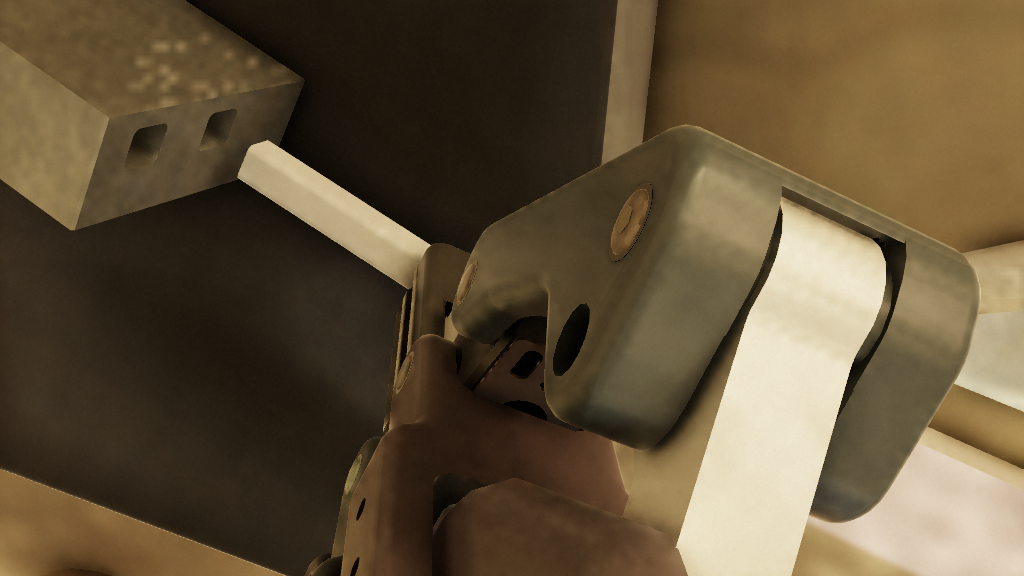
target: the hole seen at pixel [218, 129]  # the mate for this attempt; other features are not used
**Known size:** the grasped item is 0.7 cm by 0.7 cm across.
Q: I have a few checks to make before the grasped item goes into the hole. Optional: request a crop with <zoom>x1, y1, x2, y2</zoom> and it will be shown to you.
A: <zoom>160, 20, 420, 280</zoom>
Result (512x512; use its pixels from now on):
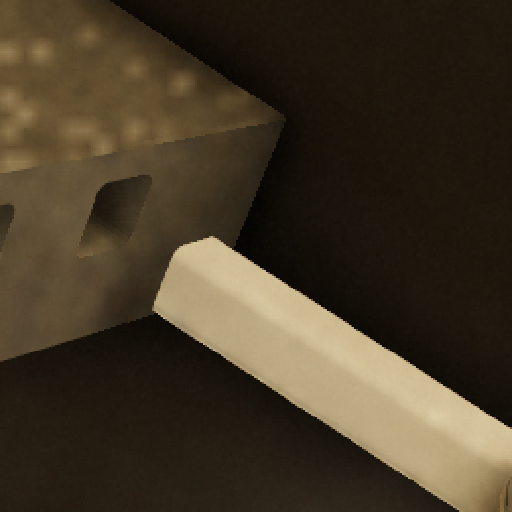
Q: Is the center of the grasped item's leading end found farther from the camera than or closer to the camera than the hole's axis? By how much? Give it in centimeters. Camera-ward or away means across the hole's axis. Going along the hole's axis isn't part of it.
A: 0.64 cm farther
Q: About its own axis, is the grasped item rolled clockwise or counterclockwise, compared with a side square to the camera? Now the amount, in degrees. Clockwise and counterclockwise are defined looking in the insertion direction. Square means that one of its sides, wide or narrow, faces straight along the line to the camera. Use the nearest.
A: 26.6° counterclockwise
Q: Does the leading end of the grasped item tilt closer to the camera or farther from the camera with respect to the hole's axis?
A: closer
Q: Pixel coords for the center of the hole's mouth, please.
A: (114, 215)
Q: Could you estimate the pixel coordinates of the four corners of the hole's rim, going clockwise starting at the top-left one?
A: (100, 184), (155, 172), (128, 245), (73, 259)
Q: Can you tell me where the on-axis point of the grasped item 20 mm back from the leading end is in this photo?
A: (363, 390)
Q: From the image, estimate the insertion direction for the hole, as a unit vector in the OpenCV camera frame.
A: [-0.82, -0.55, 0.17]
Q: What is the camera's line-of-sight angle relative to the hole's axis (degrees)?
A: 62.3
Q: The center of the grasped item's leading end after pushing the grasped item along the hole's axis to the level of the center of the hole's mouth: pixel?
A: (137, 242)
